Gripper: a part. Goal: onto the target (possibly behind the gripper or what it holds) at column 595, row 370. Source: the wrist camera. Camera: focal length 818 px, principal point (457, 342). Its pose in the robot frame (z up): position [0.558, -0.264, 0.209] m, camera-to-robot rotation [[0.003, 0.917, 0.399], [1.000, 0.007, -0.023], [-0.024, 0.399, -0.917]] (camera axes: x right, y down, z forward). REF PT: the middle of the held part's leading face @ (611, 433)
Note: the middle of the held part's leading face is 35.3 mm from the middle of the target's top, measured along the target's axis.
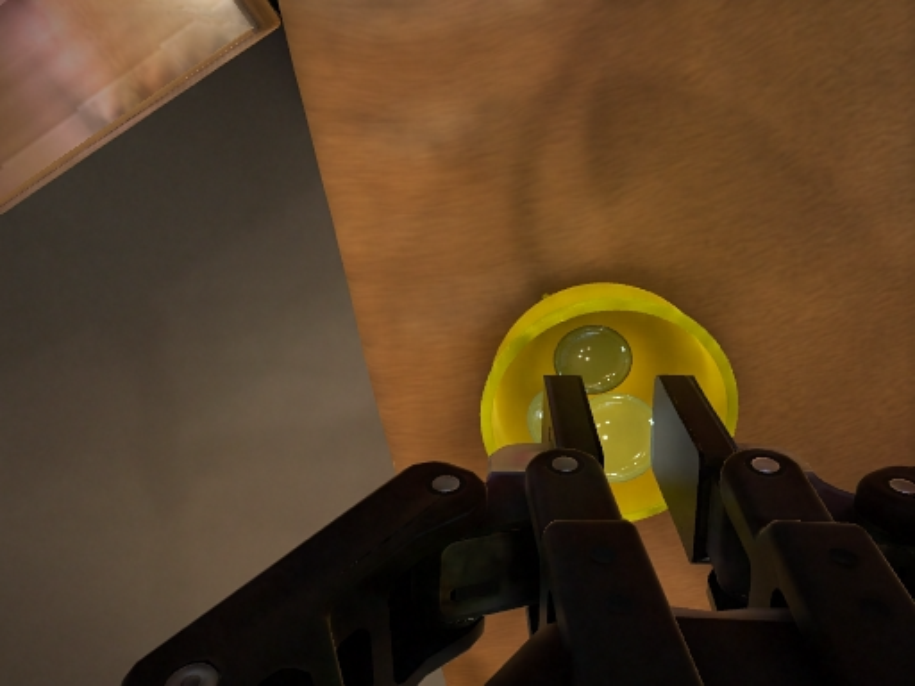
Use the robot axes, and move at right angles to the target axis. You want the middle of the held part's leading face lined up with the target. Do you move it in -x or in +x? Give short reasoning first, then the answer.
Move right ≈ 0.6 mm, along [-0.32, 0.95, 0.00]
Move away from the camera ≈ 2.0 mm, along [0.95, 0.32, 0.00]
x: 0.6 × -0.32 + 2.0 × 0.95 = 1.7 mm
Final answer: +x

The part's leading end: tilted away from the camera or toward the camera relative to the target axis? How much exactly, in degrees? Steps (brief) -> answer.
If it were straight, the part would be seen about 31° from end-on
It's seen about 26° from end-on
Its back end leans 31 - 26 = 5° toward the camera, so its leading end points away from the camera
Final answer: Away, 5 degrees

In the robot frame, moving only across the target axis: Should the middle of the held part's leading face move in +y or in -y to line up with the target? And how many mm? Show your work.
Move right ≈ 0.6 mm, along [-0.32, 0.95, 0.00]
Move away from the camera ≈ 2.0 mm, along [0.95, 0.32, 0.00]
y: 0.6 × 0.95 + 2.0 × 0.32 = 1.2 mm
Final answer: +y, 1.2 mm

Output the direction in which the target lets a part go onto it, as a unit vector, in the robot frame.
[0.00, 0.00, -1.00]

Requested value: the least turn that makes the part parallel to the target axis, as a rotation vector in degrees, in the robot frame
[1, 5, 0]

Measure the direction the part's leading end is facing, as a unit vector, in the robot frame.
[0.09, -0.01, -1.00]

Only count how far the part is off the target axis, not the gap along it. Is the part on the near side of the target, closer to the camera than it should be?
Yes
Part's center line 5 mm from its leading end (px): (615, 443)
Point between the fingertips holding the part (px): (615, 417)
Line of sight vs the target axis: 27 degrees
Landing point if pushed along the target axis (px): (591, 364)
